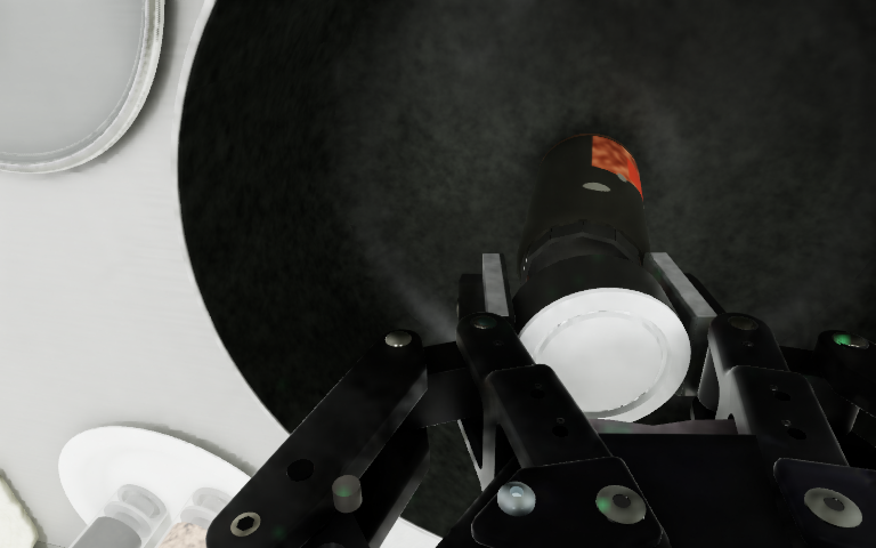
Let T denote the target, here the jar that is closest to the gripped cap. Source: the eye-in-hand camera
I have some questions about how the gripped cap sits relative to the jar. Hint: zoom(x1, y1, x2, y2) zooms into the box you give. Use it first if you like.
zoom(440, 150, 740, 450)
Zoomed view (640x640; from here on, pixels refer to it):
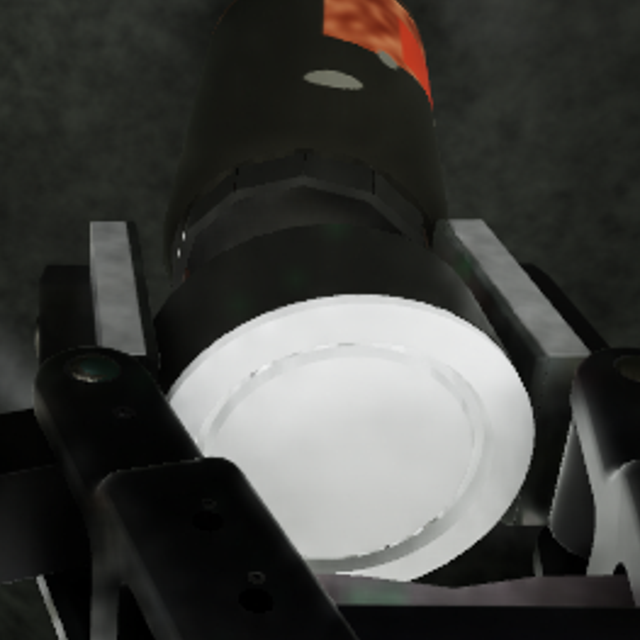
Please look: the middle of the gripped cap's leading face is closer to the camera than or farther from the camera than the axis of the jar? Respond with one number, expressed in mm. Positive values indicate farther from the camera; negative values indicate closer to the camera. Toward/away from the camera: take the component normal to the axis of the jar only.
-3.4
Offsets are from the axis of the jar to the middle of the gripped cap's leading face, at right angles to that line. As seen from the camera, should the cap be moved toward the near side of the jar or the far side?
far
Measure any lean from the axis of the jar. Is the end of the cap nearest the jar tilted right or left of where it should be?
left
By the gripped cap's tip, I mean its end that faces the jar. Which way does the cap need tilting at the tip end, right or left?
Right
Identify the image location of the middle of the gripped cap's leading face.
x=308, y=372
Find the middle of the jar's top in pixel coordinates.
x=300, y=290
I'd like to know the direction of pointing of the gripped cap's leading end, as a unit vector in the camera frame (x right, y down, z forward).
[0.03, -0.51, 0.86]
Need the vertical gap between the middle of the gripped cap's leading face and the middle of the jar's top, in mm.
23.5 mm
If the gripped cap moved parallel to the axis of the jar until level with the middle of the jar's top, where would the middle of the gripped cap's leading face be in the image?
x=312, y=270
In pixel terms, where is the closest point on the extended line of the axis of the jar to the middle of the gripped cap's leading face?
x=294, y=394
